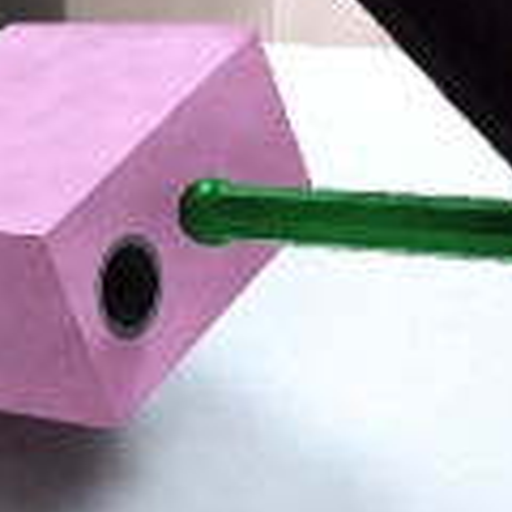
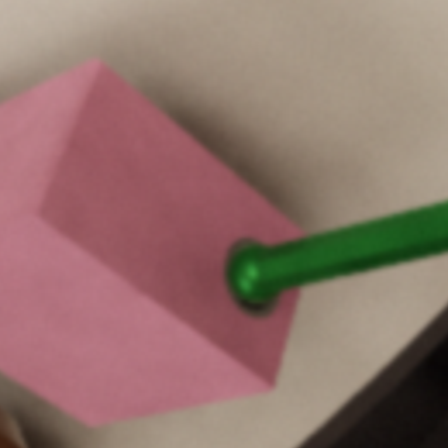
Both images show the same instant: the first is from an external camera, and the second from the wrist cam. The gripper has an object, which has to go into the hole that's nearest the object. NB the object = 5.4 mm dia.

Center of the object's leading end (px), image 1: (185, 210)
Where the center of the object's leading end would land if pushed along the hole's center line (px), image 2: (208, 285)
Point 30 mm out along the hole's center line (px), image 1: (475, 323)
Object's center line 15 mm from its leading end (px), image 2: (363, 247)
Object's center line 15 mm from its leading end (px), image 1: (348, 220)

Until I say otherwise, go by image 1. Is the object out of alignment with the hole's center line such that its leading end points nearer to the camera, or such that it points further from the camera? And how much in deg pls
1.5° further

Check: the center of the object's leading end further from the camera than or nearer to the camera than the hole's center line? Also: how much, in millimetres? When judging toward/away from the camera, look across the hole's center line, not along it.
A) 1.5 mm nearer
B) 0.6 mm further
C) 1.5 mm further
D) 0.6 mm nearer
C

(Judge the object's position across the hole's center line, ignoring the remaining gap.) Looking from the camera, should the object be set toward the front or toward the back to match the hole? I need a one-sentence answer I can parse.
It should be set toward the front.
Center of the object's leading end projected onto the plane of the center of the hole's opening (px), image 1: (148, 207)
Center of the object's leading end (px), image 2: (235, 278)
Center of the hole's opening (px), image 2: (253, 277)
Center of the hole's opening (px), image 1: (129, 286)

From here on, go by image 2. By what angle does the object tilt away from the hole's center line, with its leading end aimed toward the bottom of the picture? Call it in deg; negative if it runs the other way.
-1.5

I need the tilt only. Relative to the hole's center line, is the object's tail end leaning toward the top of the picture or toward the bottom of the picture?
Down
